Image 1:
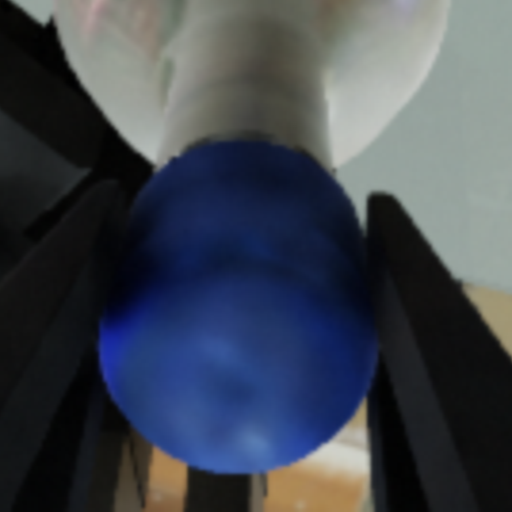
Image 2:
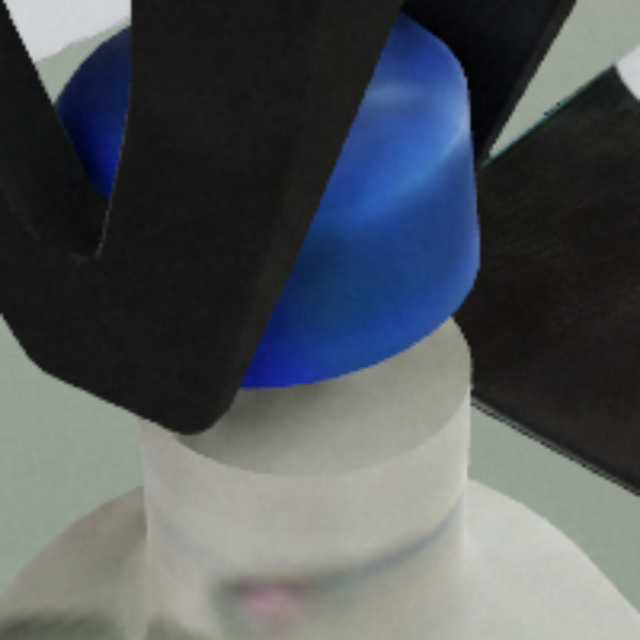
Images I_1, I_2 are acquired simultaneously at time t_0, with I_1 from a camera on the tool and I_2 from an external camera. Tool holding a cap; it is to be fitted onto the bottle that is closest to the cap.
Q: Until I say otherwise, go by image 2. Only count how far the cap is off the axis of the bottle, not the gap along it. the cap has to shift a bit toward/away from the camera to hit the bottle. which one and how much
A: toward, 1 mm
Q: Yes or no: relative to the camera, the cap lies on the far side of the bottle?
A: Yes
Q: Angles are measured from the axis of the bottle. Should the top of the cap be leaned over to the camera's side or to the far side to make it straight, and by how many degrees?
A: To the camera's side, 3 degrees.
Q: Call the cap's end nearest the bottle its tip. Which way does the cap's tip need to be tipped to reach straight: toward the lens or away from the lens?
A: Away from the lens, by 3°.
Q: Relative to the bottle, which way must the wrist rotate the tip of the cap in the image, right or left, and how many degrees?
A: Left, 5 degrees
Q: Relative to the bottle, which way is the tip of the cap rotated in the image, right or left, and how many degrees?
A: Right, 5 degrees
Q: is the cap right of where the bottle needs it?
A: no
